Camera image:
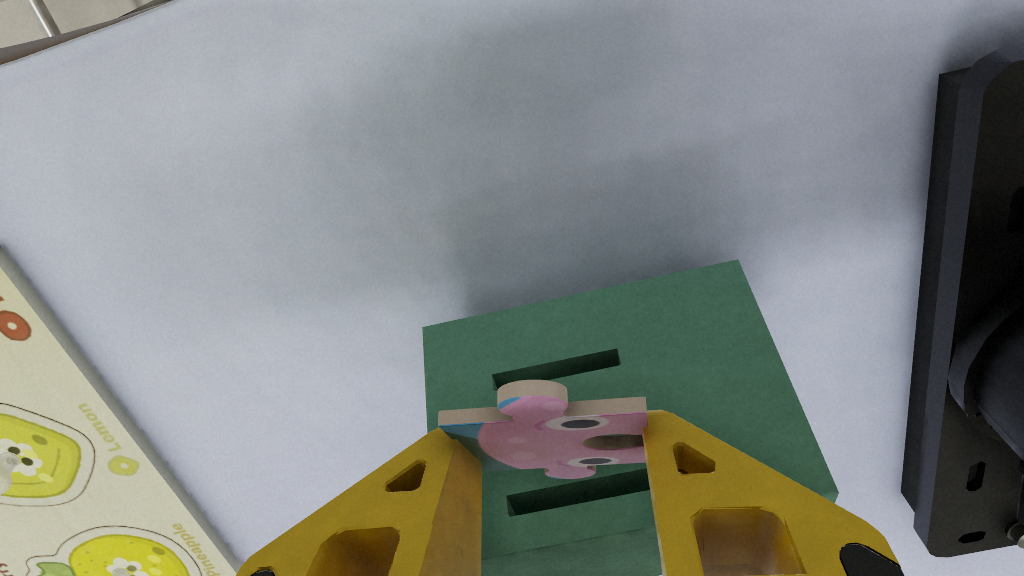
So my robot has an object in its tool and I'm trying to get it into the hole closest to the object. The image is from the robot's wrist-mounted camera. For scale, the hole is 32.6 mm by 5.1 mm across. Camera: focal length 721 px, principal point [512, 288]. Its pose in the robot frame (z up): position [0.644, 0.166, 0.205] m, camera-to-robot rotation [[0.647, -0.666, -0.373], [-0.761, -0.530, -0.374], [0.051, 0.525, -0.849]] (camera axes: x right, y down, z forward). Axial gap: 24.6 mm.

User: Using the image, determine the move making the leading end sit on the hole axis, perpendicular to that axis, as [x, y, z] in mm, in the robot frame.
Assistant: [0.7, 2.1, -6.1]
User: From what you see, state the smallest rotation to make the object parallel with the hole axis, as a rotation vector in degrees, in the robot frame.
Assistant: [-9, 8, -2]
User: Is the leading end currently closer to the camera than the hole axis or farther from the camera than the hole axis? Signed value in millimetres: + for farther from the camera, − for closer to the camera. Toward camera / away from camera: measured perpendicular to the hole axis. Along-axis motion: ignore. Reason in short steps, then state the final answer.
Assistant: Leading end at [573, 472], hole at [578, 492]
Gap along the axis ≈ 24.6 mm
Pushed straight in, it lands at [587, 519]
Its miss has a component of 28.8 px closer to the camera
Scale that way ≈ 4.42 px/mm
Offset = 28.8 / 4.42 = 6.5 mm
=> -6.5
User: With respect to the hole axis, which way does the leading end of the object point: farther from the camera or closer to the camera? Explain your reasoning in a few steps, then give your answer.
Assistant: Leading end at [573, 472]
50 mm back along its center line: [527, 390]
If it were straight, that would be at [527, 321]
The difference has a component of 61.5 px closer to the camera
At about 6.19 px/mm, that's 61.5 / 6.19 = 9.9 mm
Its tail end leans asin(9.9 / 50) = 11° that way, so its leading end points farther from the camera
=> Farther
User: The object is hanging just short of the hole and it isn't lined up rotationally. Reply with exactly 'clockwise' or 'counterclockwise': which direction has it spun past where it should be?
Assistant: clockwise
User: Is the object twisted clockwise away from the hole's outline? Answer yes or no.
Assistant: Yes
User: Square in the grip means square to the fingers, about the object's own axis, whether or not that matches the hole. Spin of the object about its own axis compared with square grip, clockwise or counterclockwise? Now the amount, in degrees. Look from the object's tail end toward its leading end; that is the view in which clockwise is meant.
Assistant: Clockwise, 1 deg
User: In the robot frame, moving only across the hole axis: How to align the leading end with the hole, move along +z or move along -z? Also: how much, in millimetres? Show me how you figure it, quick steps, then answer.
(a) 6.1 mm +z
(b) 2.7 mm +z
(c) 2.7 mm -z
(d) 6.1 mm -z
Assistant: Move right ≈ -0.1 mm, along [0.81, -0.57, -0.10]
Move farther from the camera ≈ 6.5 mm, along [0.11, 0.31, -0.94]
z: -0.1 × -0.1 + 6.5 × -0.94 = -6.1 mm
=> d
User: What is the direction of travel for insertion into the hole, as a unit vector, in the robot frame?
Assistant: [-0.57, -0.76, -0.32]
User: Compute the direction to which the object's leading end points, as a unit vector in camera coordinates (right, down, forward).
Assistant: [0.19, 0.44, 0.88]
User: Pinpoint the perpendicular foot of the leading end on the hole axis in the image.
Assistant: [563, 443]
